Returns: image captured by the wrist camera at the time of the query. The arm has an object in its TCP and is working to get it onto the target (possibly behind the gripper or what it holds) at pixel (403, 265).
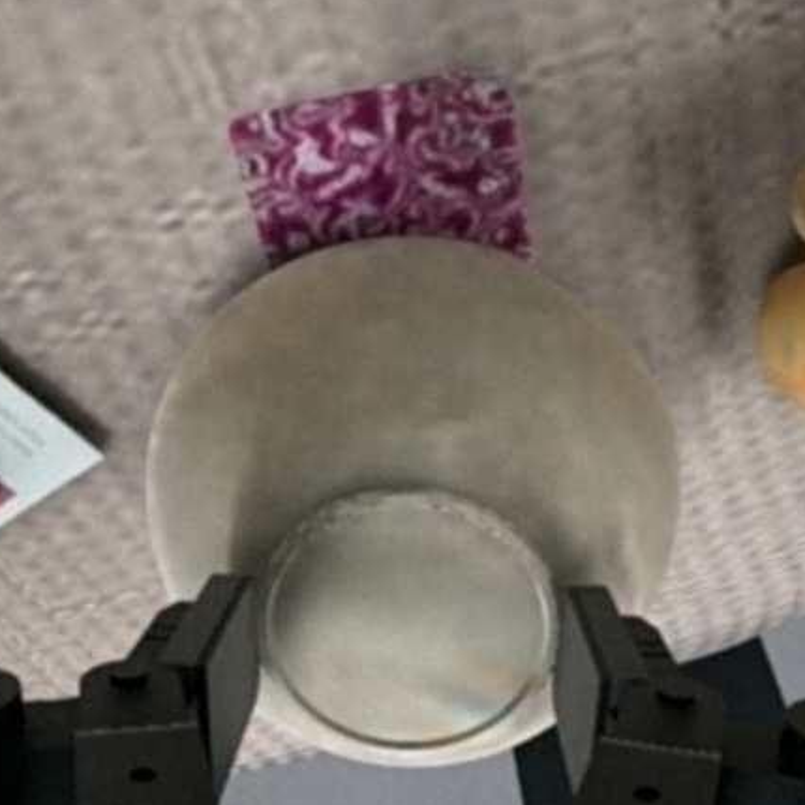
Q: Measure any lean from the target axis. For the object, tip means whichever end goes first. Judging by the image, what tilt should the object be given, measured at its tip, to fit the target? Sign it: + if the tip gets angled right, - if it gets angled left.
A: -3°
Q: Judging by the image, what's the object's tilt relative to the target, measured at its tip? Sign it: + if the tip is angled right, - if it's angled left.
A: 3°
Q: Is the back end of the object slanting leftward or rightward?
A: It slants leftward.
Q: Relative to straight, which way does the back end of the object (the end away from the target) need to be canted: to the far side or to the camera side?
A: Far side
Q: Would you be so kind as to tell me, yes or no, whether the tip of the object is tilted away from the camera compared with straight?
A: Yes
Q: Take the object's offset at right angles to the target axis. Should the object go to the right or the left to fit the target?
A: It should go to the right.
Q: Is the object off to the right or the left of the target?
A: It's off to the left.
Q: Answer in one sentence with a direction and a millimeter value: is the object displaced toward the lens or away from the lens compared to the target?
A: It is displaced 32.4 mm away from the lens.
